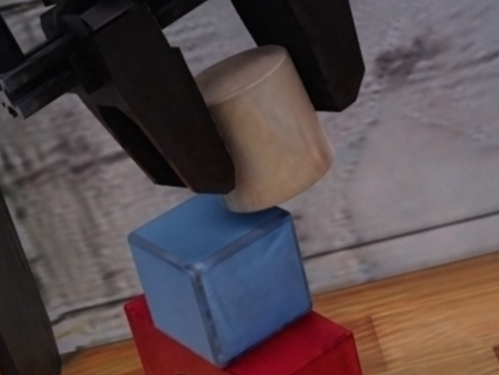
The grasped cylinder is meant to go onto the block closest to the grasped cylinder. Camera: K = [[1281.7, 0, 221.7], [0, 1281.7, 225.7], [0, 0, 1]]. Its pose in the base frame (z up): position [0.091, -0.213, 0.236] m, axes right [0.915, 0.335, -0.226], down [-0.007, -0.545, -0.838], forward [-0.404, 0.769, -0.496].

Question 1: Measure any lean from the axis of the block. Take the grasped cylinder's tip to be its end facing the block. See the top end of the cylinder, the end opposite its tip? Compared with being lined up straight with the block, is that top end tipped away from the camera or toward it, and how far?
Away from the camera, 7 degrees.
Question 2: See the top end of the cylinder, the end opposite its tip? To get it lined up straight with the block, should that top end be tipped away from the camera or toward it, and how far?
Toward the camera, 7 degrees.
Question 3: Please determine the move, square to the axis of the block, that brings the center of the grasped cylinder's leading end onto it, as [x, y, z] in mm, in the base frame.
[-15.4, -12.2, 0.0]
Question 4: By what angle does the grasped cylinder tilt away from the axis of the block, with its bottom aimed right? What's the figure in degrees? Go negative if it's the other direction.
+11
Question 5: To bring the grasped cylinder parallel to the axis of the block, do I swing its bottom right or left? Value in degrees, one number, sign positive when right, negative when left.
-11
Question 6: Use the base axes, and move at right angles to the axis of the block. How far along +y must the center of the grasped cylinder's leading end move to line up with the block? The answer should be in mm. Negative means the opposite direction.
-12.2
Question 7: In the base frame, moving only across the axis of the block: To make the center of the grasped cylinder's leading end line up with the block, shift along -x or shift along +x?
-x
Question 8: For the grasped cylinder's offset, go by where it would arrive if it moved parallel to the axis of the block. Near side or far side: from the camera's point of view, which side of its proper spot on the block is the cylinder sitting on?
Far side
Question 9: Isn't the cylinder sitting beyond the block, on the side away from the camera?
Yes
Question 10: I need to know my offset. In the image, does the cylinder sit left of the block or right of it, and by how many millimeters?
Right of it, 19.2 mm
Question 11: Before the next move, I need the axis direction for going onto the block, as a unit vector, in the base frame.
[0.00, 0.00, -1.00]
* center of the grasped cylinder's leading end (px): [279, 179]
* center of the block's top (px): [207, 221]
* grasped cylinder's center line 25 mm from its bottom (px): [235, 89]
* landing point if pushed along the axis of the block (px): [282, 193]
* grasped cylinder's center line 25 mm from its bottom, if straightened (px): [256, 86]
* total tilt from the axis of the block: 13°
